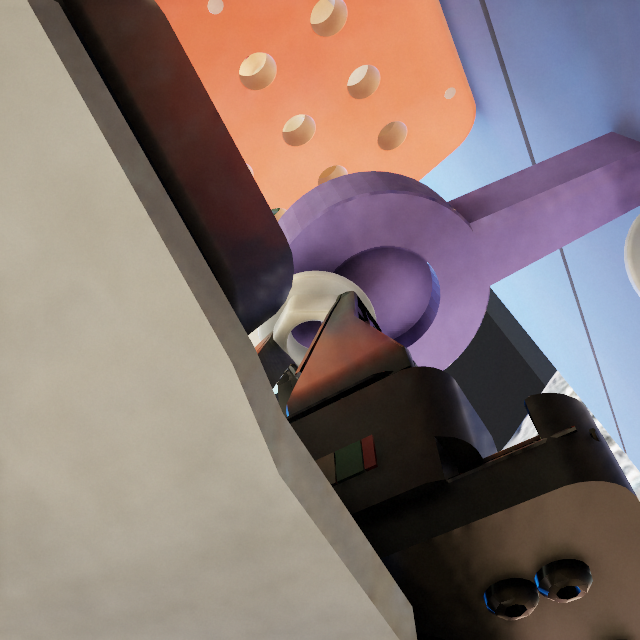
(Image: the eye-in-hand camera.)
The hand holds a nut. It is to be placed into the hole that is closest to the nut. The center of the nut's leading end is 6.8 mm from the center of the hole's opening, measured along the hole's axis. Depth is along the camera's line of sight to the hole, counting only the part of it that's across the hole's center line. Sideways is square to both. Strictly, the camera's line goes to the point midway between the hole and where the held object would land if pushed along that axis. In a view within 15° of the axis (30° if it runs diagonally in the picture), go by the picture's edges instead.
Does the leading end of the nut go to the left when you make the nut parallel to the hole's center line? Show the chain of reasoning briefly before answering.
Leading end at (317, 324)
10 mm back along its center line: (315, 341)
If it were straight, that would be at (323, 342)
The difference has a component of 7.1 px to the left
At about 3.75 px/mm, that's 7.1 / 3.75 = 1.9 mm
Its back end leans asin(1.9 / 10) = 11° that way, so its leading end points to the right
Final answer: Yes
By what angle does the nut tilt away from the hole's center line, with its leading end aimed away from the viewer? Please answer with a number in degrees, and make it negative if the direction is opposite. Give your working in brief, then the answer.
Leading end at (317, 324)
10 mm back along its center line: (315, 341)
If it were straight, that would be at (323, 342)
The difference has a component of 3.4 px toward the viewer
At about 3.2 px/mm, that's 3.4 / 3.2 = 1.1 mm
Its back end leans asin(1.1 / 10) = 6° that way, so its leading end points away from the viewer
Final answer: 6
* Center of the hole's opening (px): (380, 304)
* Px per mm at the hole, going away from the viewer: 2.9
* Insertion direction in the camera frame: [-0.17, -0.47, 0.87]
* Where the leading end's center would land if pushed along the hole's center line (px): (313, 313)
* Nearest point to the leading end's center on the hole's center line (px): (386, 315)
